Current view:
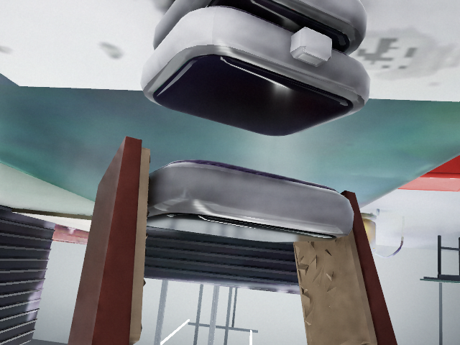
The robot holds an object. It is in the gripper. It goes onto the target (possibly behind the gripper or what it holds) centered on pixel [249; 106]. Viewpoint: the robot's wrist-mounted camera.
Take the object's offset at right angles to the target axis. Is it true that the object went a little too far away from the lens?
Yes
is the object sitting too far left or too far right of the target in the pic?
too far left
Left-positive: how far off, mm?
1.1 mm
